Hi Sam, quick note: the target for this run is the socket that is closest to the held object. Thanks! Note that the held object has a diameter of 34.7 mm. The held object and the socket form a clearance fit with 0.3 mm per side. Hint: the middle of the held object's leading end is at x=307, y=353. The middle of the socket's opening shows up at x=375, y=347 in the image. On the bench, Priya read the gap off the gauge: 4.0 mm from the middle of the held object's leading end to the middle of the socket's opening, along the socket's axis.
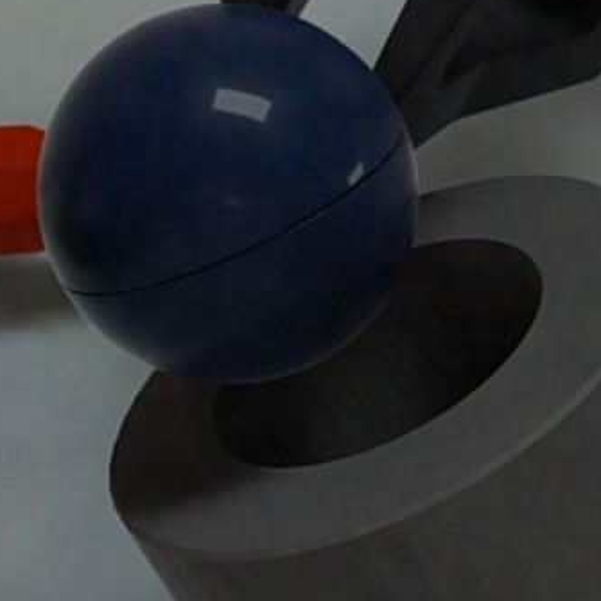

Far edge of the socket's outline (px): x=334, y=279

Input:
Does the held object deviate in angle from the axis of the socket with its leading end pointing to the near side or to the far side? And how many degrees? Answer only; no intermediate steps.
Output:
Near side, 6°

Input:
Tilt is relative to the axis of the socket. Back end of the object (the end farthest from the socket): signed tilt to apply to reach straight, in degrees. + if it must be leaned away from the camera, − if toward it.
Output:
-6°
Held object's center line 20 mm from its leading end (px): x=217, y=170

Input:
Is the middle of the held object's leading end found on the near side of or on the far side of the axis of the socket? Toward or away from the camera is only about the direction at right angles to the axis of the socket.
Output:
Near side

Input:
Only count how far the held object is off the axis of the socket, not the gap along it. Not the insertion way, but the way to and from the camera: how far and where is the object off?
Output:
2.1 mm too close to the camera
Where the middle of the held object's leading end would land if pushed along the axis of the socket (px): x=325, y=386
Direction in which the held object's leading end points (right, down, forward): [0.37, 0.83, 0.41]

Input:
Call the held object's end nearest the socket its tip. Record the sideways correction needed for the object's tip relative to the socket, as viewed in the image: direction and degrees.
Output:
Right, 3°
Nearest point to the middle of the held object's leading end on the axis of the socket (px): x=357, y=315
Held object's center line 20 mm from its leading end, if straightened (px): x=210, y=182
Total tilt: 7°
